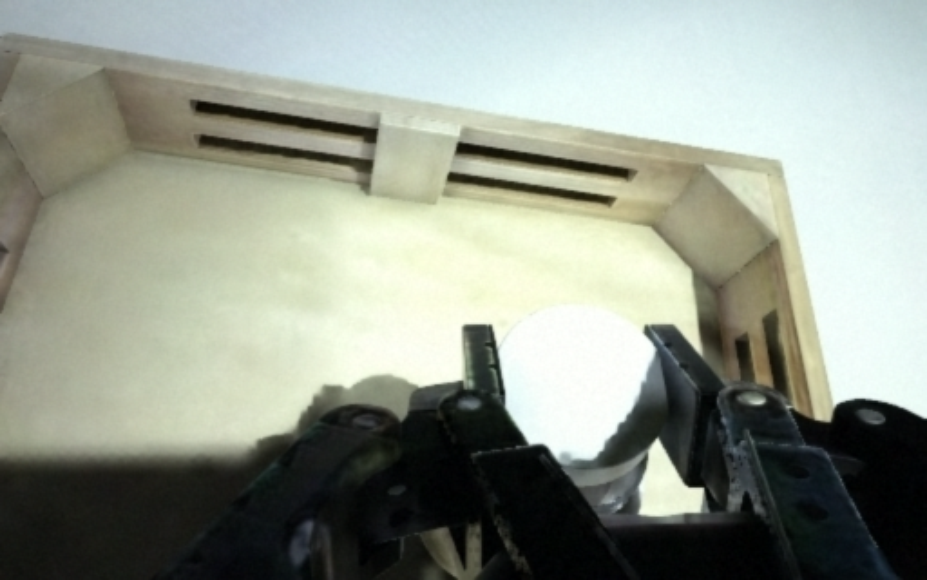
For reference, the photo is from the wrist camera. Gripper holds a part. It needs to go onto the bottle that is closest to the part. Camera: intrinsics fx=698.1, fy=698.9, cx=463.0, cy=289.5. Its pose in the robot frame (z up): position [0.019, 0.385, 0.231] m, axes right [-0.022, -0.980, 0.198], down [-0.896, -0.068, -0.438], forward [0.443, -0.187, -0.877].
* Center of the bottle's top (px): (582, 438)
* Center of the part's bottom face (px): (572, 400)
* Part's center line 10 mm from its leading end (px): (580, 383)
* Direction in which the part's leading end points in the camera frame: [-0.02, 0.52, 0.86]
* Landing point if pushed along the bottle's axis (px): (561, 410)
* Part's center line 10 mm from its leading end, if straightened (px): (588, 386)
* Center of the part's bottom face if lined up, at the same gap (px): (594, 429)
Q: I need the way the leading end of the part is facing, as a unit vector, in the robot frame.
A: [-0.08, -0.17, -0.98]
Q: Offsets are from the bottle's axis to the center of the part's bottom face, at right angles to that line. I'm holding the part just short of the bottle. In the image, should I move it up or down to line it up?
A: down
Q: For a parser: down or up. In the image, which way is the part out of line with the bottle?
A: up
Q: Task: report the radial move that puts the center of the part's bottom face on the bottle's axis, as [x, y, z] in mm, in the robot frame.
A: [-6.8, -4.6, 0.0]
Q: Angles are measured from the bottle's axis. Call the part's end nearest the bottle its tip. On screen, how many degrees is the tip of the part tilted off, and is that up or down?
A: 4.6°, down
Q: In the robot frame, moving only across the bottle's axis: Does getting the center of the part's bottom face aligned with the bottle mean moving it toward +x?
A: No
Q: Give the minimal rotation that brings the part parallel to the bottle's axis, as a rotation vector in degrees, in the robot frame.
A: [10, -5, 0]
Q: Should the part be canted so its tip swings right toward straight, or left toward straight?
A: Left
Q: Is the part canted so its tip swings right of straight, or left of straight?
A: Right
